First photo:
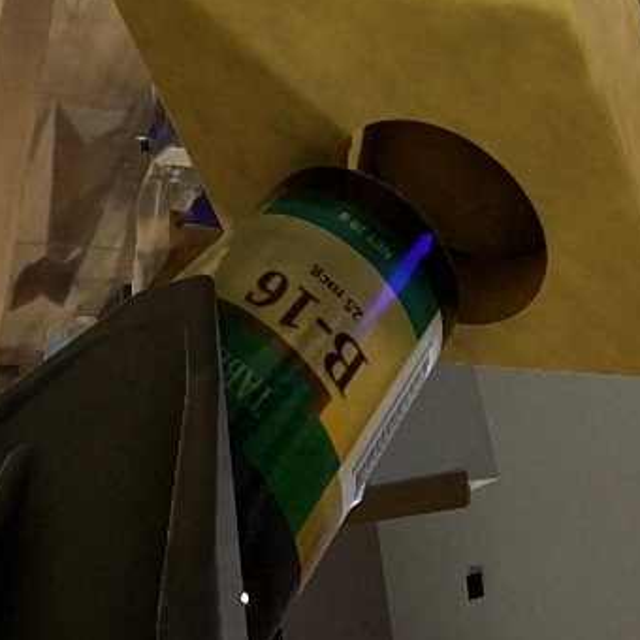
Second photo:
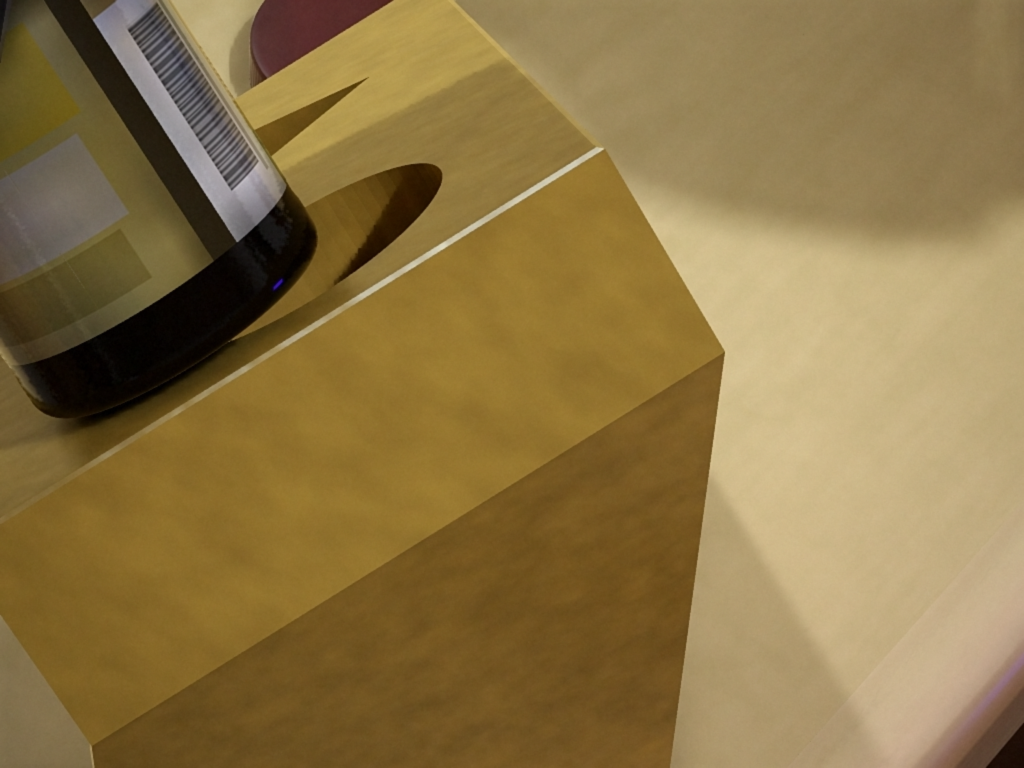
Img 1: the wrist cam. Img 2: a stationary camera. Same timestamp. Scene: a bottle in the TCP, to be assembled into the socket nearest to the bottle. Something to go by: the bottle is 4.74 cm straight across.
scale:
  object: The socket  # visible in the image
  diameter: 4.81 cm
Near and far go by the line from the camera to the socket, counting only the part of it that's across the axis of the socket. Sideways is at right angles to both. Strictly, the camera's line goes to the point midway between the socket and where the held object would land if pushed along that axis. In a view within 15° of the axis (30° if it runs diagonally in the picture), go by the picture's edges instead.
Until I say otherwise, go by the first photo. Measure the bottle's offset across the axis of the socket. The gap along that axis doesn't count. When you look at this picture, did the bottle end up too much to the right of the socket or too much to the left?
left

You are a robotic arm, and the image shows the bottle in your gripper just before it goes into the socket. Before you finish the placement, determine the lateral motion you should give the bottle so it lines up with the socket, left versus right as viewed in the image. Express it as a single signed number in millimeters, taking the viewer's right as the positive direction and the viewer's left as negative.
+7.2 mm

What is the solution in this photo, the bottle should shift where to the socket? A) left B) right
B

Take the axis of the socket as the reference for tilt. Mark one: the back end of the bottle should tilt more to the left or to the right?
right

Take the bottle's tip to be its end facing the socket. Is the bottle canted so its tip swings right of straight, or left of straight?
Right

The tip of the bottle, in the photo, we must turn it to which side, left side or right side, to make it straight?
left

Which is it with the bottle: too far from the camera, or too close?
Too far from the camera, 18.7 mm.

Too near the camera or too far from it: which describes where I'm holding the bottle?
Too far from it.
